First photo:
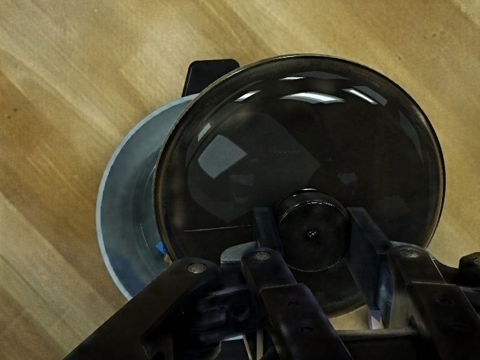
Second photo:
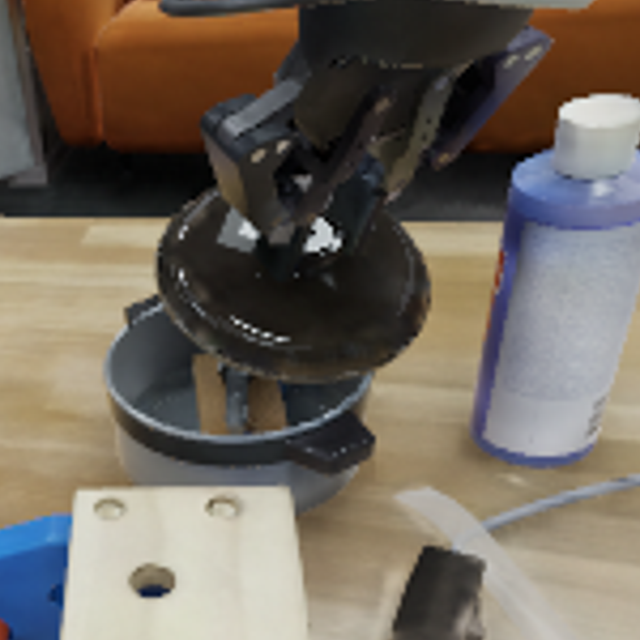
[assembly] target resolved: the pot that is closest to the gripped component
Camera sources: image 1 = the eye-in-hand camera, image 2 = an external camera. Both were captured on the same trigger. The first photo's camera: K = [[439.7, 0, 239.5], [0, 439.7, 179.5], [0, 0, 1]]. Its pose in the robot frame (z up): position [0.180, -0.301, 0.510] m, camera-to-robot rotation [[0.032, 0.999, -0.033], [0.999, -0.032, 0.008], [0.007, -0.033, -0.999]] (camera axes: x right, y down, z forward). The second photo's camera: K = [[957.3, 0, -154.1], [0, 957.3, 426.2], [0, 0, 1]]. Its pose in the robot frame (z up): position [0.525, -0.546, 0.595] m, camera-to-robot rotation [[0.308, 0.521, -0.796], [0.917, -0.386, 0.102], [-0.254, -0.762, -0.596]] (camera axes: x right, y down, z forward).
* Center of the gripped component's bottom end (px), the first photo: (297, 201)
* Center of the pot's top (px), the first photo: (220, 215)
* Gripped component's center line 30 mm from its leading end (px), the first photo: (310, 234)
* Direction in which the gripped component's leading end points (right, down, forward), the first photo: [-0.03, -0.37, 0.93]
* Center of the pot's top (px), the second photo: (233, 356)
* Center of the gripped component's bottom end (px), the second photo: (287, 276)
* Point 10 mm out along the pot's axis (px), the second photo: (233, 339)
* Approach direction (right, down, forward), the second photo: [0.25, 0.76, 0.60]
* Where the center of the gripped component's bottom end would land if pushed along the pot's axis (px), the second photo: (286, 324)
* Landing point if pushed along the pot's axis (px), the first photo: (290, 200)

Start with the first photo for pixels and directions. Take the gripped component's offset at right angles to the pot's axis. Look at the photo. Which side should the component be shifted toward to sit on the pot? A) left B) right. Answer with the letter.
A

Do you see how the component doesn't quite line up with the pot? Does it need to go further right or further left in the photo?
It needs to go further left.

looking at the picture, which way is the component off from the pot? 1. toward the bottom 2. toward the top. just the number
2

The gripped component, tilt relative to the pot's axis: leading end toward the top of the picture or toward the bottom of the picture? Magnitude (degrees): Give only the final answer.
Up, 23 degrees
